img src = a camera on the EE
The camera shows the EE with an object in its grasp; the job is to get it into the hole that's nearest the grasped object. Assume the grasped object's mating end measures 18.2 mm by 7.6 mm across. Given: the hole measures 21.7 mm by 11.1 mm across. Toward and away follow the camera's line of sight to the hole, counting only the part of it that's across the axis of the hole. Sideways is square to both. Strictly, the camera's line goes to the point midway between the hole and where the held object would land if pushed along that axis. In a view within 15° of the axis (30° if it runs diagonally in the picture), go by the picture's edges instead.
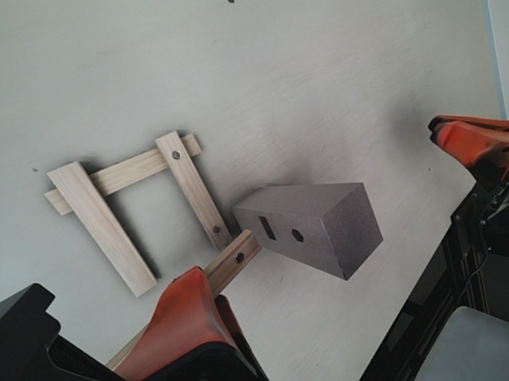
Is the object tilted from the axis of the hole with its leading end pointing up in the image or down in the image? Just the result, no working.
Up

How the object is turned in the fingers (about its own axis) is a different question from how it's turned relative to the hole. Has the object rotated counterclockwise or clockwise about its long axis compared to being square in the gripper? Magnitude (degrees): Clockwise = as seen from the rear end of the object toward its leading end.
Clockwise, 2°

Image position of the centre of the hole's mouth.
(267, 228)

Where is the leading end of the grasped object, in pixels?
(253, 238)

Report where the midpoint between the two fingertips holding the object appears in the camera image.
(200, 290)

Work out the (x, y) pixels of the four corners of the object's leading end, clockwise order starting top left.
(245, 228), (251, 231), (262, 248), (255, 245)

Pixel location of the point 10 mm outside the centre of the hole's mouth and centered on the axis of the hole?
(257, 235)

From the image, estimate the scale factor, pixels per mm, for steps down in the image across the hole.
1.3

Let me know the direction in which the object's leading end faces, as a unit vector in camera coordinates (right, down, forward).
[0.67, -0.59, 0.44]

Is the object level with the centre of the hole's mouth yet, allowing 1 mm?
No

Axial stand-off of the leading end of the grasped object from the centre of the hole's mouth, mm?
15 mm

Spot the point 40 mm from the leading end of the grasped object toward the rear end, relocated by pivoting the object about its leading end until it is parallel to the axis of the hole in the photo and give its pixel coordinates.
(207, 273)
